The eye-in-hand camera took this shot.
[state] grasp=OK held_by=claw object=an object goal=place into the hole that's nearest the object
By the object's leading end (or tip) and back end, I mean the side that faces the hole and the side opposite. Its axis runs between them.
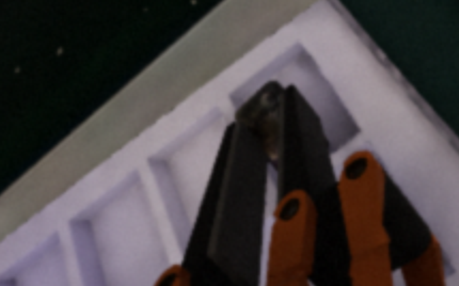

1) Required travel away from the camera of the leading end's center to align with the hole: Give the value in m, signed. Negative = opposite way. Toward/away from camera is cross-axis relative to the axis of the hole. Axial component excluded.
0.0044
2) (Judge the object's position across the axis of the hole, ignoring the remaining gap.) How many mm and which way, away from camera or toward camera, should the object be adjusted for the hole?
4.4 mm away from the camera.
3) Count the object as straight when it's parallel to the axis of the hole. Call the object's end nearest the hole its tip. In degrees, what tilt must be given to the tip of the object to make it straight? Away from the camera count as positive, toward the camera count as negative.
-14°
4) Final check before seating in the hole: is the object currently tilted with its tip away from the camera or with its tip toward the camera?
It is tilted with its tip 14° away from the camera.
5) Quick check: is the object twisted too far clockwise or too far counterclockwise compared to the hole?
counterclockwise
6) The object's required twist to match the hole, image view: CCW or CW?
CW
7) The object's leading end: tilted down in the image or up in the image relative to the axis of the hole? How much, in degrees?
16° up
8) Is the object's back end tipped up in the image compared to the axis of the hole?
no
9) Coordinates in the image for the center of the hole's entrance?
[289, 111]
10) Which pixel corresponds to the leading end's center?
[281, 130]
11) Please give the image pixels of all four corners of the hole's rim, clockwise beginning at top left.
[227, 95], [299, 38], [362, 131], [278, 195]
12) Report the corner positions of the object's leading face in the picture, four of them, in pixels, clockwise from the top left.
[231, 114], [273, 76], [333, 145], [289, 185]
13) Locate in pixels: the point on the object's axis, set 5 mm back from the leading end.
[278, 133]
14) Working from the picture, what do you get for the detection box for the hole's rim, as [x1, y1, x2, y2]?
[227, 38, 362, 195]
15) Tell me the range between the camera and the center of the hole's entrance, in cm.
19.9 cm
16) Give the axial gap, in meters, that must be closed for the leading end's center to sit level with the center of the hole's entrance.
Can't tell exactly at this size: roughly 0.0000 to 0.0170 m. A closer look would help.
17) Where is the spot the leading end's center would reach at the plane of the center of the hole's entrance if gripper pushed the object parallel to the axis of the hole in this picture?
[292, 132]
